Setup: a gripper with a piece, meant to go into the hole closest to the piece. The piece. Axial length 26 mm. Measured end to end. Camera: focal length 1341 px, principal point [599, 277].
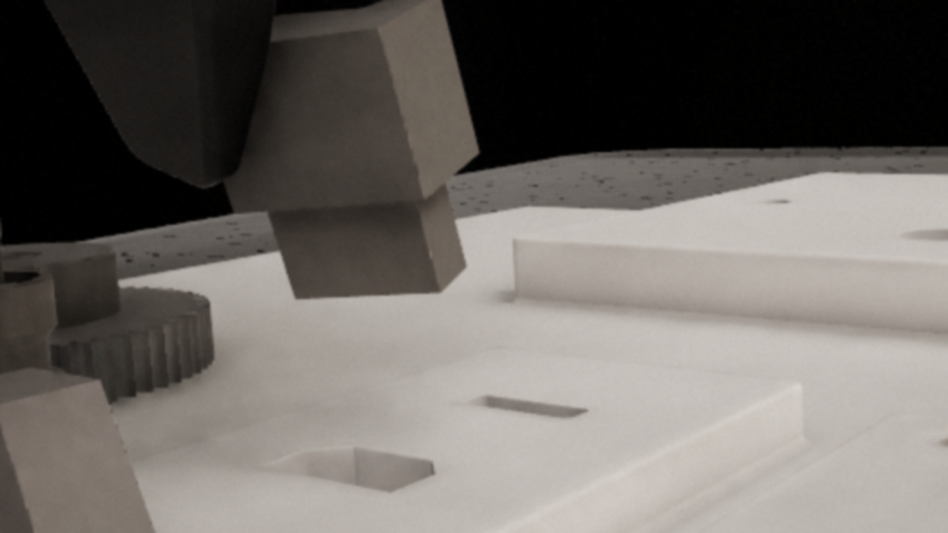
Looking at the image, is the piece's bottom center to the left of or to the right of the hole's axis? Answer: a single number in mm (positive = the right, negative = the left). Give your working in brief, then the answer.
Bottom at [385, 278], hole at [354, 465]
Gap along the axis ≈ 20.1 mm
Pushed straight in, it lands at [397, 474]
Its miss has a component of 42.3 px to the right
Scale that way ≈ 9.86 px/mm
Offset = 42.3 / 9.86 = 4.3 mm
Answer: 4.3
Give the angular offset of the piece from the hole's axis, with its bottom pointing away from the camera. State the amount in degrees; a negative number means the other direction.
12
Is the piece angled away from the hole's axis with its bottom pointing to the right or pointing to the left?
right
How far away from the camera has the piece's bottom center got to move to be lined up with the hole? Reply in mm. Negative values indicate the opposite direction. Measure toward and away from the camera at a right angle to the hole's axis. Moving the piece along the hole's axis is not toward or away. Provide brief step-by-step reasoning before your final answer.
Bottom at [385, 278], hole at [354, 465]
Gap along the axis ≈ 20.1 mm
Pushed straight in, it lands at [397, 474]
Its miss has a component of 12.7 px nearer to the camera
Scale that way ≈ 2.81 px/mm
Offset = 12.7 / 2.81 = 4.5 mm
Answer: 4.5
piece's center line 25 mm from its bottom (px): [314, 33]
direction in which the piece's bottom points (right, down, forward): [0.20, 0.90, 0.38]
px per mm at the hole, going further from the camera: 2.7
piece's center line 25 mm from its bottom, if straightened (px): [369, 22]
